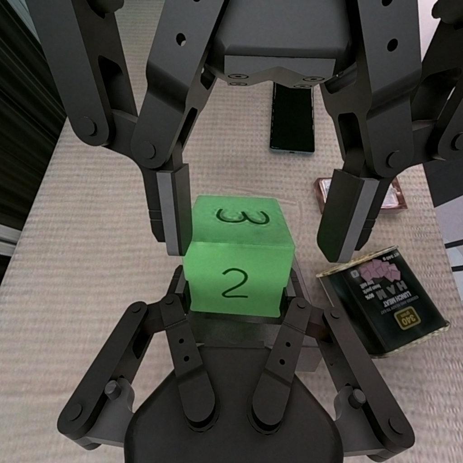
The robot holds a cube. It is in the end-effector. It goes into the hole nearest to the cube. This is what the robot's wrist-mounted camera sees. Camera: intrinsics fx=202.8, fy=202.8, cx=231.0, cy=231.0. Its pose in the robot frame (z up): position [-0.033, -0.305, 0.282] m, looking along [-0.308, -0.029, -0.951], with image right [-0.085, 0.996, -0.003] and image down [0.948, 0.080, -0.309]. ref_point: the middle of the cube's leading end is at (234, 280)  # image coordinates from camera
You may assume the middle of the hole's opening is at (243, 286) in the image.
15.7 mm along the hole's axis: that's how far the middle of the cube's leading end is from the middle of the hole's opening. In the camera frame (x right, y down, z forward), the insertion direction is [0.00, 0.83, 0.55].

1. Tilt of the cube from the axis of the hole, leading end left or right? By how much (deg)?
Left, 0.2°
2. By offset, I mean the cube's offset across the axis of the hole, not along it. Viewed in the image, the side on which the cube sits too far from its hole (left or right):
Left
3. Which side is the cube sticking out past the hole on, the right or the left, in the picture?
left
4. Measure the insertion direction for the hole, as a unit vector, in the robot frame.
[0.62, 0.05, -0.78]
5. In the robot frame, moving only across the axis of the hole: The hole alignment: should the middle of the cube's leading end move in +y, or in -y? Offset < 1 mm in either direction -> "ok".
+y
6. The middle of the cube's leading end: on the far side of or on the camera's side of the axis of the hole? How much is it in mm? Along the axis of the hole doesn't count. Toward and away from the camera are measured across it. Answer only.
Camera's side, 6.9 mm
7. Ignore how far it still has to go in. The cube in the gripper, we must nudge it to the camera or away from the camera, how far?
Away from the camera, 6.9 mm.
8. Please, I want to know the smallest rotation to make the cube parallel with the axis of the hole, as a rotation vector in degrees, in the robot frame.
[0, 1, 0]
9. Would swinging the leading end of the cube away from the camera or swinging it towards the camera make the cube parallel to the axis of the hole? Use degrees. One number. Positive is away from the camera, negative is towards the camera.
0.7
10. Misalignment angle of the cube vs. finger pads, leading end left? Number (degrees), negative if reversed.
0.0
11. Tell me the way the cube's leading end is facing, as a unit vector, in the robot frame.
[0.63, 0.04, -0.78]
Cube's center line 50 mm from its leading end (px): (235, 235)
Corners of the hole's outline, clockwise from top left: (210, 259), (275, 261), (288, 325), (199, 321)
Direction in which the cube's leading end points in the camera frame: [-0.01, 0.84, 0.54]
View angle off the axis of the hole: 41.2°
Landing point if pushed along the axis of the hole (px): (234, 291)
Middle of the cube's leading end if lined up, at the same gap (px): (243, 275)
